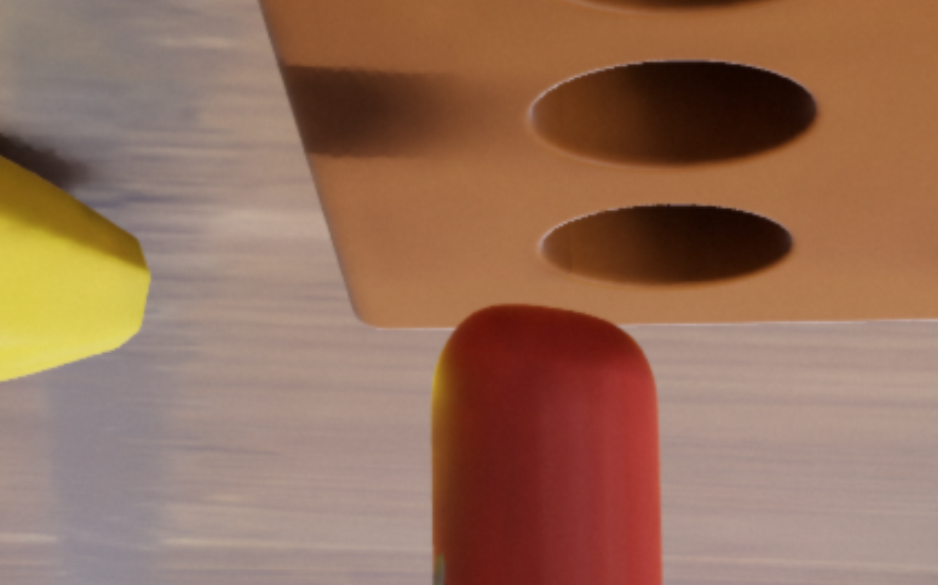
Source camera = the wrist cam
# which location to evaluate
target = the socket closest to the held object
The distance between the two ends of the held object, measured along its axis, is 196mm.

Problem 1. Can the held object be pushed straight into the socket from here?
Not yet. Swing the held object's rear end 5° right, pivoting on its leading end. Move the held object 9.3 mm right and 2.2 mm away from the camera. Then guide it straight in.
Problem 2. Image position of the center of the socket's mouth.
(671, 117)
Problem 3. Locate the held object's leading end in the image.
(542, 316)
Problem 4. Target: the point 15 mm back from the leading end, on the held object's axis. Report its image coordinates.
(528, 535)
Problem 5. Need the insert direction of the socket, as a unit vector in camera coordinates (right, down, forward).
[0.01, -0.90, 0.44]
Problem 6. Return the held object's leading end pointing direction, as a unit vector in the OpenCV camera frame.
[0.10, -0.89, 0.44]
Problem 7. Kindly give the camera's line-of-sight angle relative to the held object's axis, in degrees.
71°
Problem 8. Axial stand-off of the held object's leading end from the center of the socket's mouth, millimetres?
15.2 mm
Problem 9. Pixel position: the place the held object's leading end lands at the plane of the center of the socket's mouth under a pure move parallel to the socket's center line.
(537, 109)
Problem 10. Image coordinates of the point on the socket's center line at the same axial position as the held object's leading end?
(681, 323)
